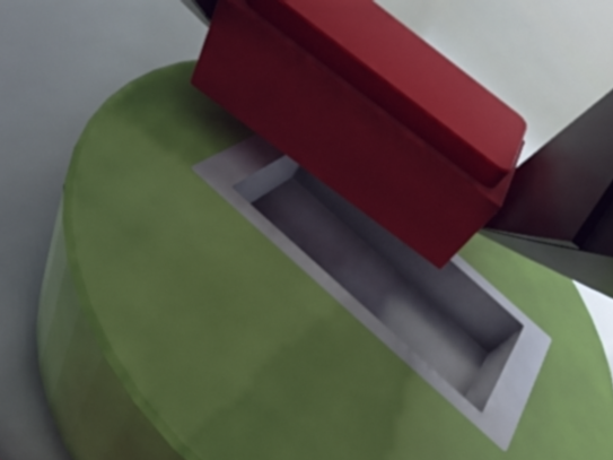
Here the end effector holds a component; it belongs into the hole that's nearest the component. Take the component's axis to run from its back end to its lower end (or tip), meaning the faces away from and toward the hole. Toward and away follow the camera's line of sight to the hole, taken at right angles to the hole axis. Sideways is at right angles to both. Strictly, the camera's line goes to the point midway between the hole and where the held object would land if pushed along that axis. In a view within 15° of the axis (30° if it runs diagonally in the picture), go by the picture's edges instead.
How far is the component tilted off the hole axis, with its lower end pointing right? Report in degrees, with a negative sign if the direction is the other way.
1

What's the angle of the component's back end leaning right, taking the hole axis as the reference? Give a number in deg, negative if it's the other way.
-1

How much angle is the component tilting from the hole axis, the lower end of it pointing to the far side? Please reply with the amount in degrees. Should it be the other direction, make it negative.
1

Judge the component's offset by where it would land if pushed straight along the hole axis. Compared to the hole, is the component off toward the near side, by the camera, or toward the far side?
Toward the far side, 17.4 mm.

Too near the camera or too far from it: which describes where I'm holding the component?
Too far from it.

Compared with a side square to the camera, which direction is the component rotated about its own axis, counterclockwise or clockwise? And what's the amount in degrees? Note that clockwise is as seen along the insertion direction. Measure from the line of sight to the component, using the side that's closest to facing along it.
clockwise, 5°

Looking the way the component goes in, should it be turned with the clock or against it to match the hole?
With it

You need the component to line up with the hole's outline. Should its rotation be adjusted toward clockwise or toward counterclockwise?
It should be adjusted toward clockwise.
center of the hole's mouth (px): (390, 262)
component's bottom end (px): (344, 147)
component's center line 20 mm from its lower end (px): (392, 72)
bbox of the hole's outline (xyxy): [230, 138, 524, 413]
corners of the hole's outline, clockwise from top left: (230, 186), (315, 138), (524, 325), (481, 413)
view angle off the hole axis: 54°
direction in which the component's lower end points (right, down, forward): [-0.45, 0.54, 0.71]
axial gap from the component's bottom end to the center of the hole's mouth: 4.5 mm
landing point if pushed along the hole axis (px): (334, 162)
